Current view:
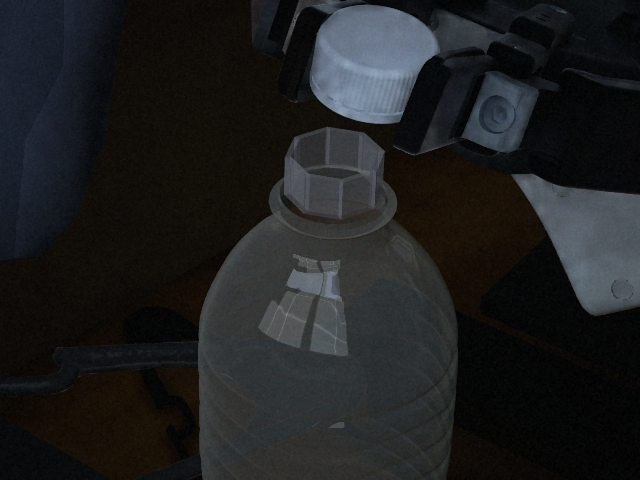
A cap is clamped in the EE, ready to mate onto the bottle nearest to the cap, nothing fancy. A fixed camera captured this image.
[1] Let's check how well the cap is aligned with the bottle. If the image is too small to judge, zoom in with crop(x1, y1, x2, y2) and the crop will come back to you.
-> crop(220, 0, 540, 320)
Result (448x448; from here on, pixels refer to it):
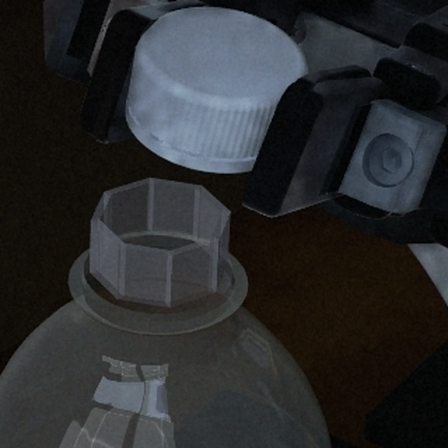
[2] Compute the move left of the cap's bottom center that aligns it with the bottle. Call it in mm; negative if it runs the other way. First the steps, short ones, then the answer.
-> Bottom at [210, 121], bottle at [160, 215]
Gap along the axis ≈ 12.3 mm
Pushed straight on, it lands at [207, 184]
Its miss has a component of 44.9 px right
Scale that way ≈ 5.98 px/mm
Offset = 44.9 / 5.98 = 7.5 mm
So: +7.5
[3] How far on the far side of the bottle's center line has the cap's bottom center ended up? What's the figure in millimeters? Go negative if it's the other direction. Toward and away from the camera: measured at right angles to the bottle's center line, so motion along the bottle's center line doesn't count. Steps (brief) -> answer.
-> Bottom at [210, 121], bottle at [160, 215]
Gap along the axis ≈ 12.3 mm
Pushed straight on, it lands at [207, 184]
Its miss has a component of 33.2 px to the far side
Scale that way ≈ 3.27 px/mm
Offset = 33.2 / 3.27 = 10.2 mm
So: +10.2
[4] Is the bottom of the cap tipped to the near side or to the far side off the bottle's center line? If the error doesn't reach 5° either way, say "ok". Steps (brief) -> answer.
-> If it were straight, the cap would be seen about 58° from end-on
It's seen about 55° from end-on
Its tail end leans 58 - 55 = 3° to the near side, so its bottom points to the far side
So: ok
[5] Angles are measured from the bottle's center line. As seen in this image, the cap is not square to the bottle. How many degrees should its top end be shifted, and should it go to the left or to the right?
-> 7 degrees, to the left
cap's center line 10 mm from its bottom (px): [219, 72]
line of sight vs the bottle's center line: 57°
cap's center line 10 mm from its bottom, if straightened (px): [212, 69]
